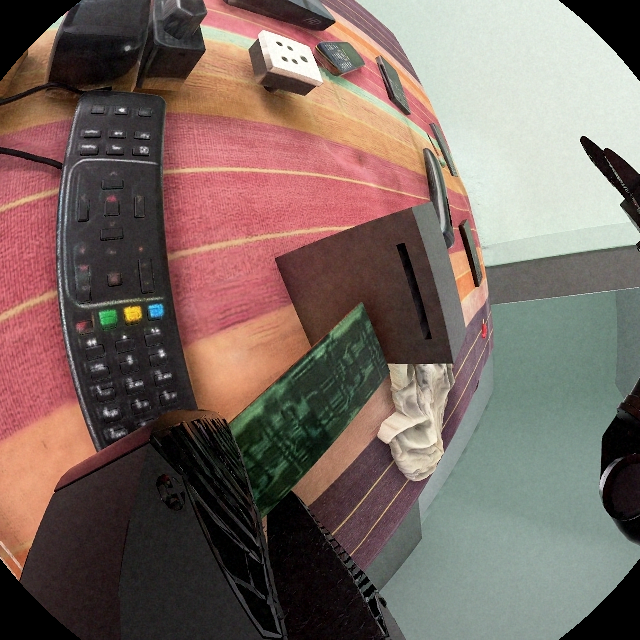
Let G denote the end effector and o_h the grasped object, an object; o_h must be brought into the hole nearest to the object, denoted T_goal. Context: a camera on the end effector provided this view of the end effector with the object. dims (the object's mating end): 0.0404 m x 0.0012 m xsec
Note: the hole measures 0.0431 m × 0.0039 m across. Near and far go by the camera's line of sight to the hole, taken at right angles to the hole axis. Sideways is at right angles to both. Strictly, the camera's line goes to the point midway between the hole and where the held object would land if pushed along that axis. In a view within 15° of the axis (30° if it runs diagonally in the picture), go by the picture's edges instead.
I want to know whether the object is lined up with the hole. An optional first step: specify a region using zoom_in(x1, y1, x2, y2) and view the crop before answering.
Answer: zoom_in(200, 170, 520, 490)
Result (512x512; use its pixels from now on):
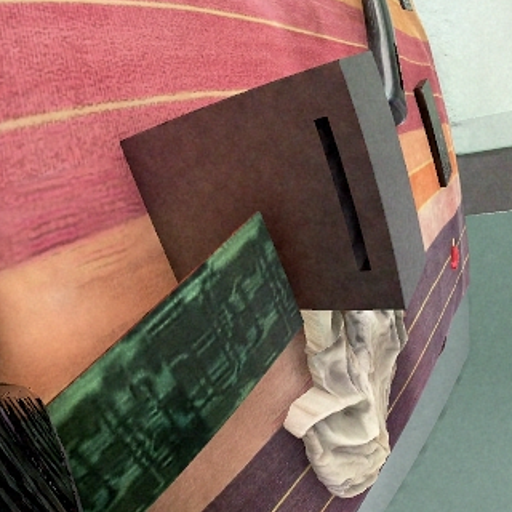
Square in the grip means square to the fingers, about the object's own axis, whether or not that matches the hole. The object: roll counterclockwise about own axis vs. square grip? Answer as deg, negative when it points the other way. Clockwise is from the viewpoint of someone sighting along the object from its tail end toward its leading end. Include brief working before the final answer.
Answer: Across its leading end, its midline runs from [258, 210] to [303, 322]
Square in the fingers, that would run from [256, 210] to [304, 322]
So it's rolled about 1° clockwise
Answer: -1
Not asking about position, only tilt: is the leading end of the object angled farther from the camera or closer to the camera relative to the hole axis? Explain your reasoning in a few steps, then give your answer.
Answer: If it were straight, the object would be seen about 42° from end-on
It's seen about 52° from end-on
Its tail end leans 52 - 42 = 10° farther from the camera, so its leading end points closer to the camera
Answer: closer
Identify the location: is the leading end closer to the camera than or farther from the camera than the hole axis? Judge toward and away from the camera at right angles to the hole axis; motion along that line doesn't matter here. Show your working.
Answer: Leading end at [283, 270], hole at [345, 198]
Gap along the axis ≈ 5.4 mm
Pushed straight in, it lands at [291, 261]
Its miss has a component of 83.5 px farther from the camera
Scale that way ≈ 2.93 px/mm
Offset = 83.5 / 2.93 = 28.5 mm
Answer: farther
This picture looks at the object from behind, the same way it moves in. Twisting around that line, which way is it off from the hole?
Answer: Clockwise.
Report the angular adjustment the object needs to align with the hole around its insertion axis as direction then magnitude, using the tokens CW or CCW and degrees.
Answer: CCW 2
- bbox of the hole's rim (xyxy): [313, 115, 371, 271]
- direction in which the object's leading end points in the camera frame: [0.63, -0.55, 0.54]
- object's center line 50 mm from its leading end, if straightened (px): [173, 382]
